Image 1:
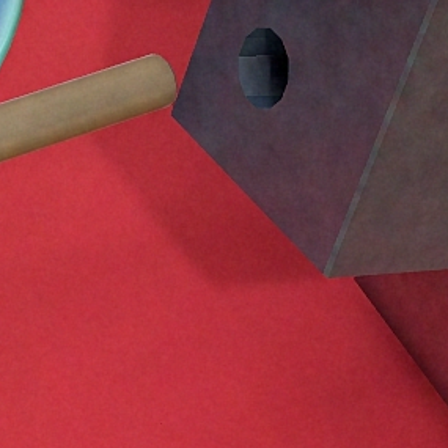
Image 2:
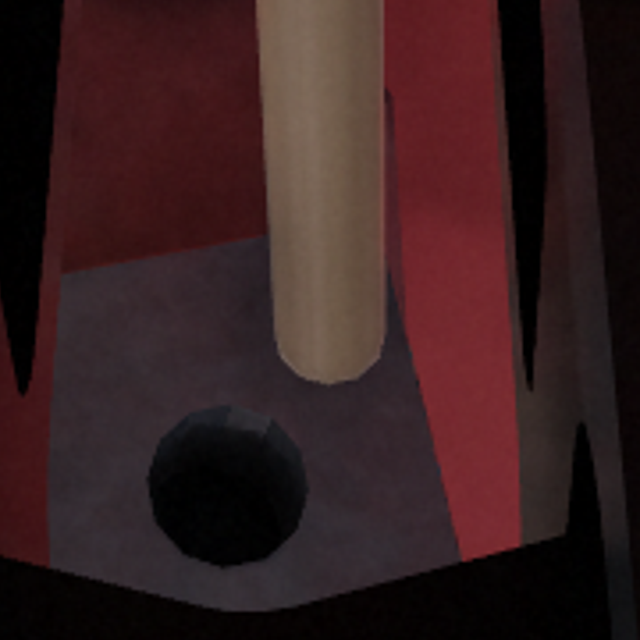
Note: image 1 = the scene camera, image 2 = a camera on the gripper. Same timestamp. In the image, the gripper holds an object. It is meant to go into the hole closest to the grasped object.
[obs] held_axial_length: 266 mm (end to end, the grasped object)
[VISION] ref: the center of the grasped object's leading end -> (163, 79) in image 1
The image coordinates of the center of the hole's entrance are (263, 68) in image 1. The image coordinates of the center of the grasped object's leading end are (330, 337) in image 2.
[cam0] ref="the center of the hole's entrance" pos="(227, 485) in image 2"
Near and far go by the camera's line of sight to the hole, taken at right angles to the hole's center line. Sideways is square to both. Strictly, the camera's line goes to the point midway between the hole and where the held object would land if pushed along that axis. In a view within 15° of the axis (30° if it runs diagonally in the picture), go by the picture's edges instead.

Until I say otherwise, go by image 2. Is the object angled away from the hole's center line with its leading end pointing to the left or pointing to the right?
right
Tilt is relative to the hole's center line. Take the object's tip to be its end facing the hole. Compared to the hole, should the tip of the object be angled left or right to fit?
Left.
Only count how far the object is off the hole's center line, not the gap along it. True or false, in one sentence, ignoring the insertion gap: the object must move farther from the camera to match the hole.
False, it must not move farther from the camera.
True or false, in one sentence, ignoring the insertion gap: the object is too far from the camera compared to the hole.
True, it is too far from the camera.
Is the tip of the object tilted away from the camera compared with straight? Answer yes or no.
no
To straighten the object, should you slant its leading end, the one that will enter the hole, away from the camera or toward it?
away
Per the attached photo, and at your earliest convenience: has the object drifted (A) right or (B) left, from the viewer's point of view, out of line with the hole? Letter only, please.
A
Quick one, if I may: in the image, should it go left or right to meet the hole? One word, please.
left
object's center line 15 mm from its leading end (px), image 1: (62, 112)
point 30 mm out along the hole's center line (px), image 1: (62, 73)
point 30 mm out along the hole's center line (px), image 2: (274, 356)
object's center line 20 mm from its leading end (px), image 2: (324, 165)
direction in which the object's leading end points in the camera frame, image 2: [0.02, 0.65, 0.76]
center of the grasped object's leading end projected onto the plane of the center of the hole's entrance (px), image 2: (315, 375)
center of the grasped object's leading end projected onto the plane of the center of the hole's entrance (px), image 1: (219, 77)
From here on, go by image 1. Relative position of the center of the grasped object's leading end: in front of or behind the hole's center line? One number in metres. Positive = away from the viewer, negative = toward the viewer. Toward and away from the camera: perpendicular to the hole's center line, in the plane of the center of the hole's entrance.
+0.0089
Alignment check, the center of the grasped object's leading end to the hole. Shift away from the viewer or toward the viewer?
toward
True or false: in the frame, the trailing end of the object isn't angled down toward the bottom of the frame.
False
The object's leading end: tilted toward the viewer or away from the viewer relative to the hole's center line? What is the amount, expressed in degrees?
4 degrees toward
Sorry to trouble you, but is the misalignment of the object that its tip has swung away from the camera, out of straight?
No
